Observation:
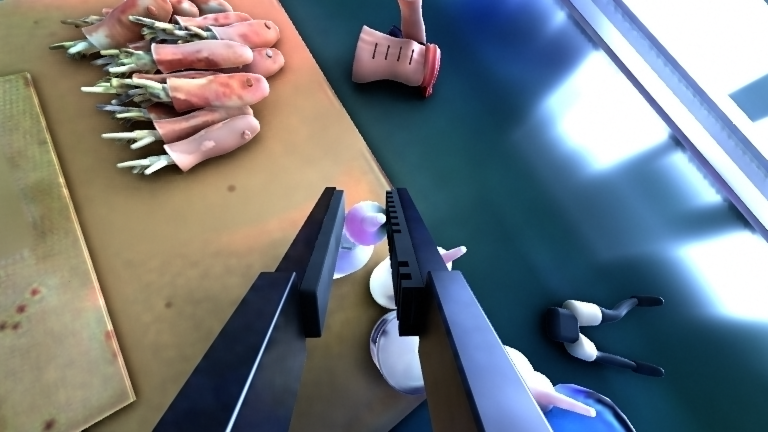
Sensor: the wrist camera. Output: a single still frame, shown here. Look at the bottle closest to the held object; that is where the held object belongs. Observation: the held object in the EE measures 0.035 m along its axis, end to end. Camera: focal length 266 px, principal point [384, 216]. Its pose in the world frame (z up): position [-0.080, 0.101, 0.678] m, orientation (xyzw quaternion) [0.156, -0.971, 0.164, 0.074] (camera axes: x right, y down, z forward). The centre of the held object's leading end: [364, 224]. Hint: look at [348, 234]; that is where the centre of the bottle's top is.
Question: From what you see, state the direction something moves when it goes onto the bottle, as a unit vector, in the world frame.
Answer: [0.00, 0.00, -1.00]
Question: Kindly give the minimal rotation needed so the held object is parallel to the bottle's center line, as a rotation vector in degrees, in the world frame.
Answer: [12, 3, 0]
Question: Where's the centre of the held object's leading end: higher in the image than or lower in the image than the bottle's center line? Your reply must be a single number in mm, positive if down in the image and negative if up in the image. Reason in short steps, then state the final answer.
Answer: Lower end at [364, 224], bottle at [348, 234]
Gap along the axis ≈ 24.5 mm
Pushed straight on, it lands at [358, 238]
Its miss has a component of 3.1 px down in the image
Scale that way ≈ 2.04 px/mm
Offset = 3.1 / 2.04 = 1.5 mm
Answer: 1.5
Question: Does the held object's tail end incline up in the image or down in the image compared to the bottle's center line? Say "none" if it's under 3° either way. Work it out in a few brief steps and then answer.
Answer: Lower end at [364, 224]
30 mm back along its center line: [376, 219]
If it were straight, that would be at [377, 196]
The difference has a component of 21.6 px down in the image
At about 3.31 px/mm, that's 21.6 / 3.31 = 6.5 mm
Its tail end leans asin(6.5 / 30) = 13° that way, so its lower end points up in the image
Answer: down
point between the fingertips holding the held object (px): [366, 204]
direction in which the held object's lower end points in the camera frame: [-0.19, 0.08, 0.98]
